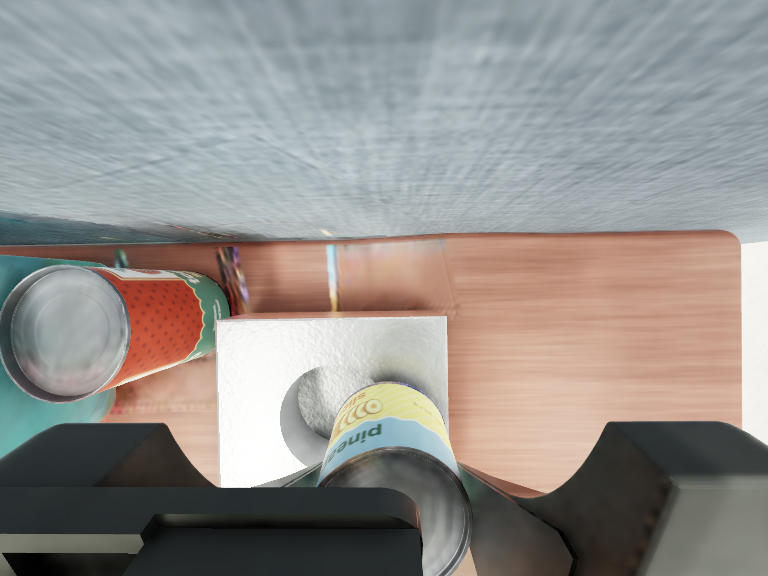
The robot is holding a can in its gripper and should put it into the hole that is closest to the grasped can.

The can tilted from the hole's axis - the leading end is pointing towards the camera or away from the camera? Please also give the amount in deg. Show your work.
Leading end at (389, 434)
30 mm back along its center line: (389, 475)
If it were straight, that would be at (388, 468)
The difference has a component of 7.6 px away from the camera
At about 2.11 px/mm, that's 7.6 / 2.11 = 3.6 mm
Its rear end leans asin(3.6 / 30) = 7° that way, so its leading end points towards the camera
Final answer: towards, 7 deg

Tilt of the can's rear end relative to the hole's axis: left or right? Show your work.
Leading end at (389, 434)
30 mm back along its center line: (389, 475)
If it were straight, that would be at (388, 468)
The difference has a component of 2.1 px right
At about 2.14 px/mm, that's 2.1 / 2.14 = 1.0 mm
Its rear end leans asin(1.0 / 30) = 2° that way, so its leading end points left
Final answer: right

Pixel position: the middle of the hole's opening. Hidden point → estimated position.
(334, 419)

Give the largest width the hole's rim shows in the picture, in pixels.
110 px

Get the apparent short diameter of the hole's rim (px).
108 px

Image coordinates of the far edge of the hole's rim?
(322, 472)

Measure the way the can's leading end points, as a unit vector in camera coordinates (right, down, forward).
[0.02, -0.14, 0.99]

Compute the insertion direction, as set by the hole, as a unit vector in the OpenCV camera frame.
[0.03, -0.01, 1.00]

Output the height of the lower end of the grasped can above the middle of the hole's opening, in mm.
5.1 mm

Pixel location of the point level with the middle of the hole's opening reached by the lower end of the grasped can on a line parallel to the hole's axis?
(389, 429)
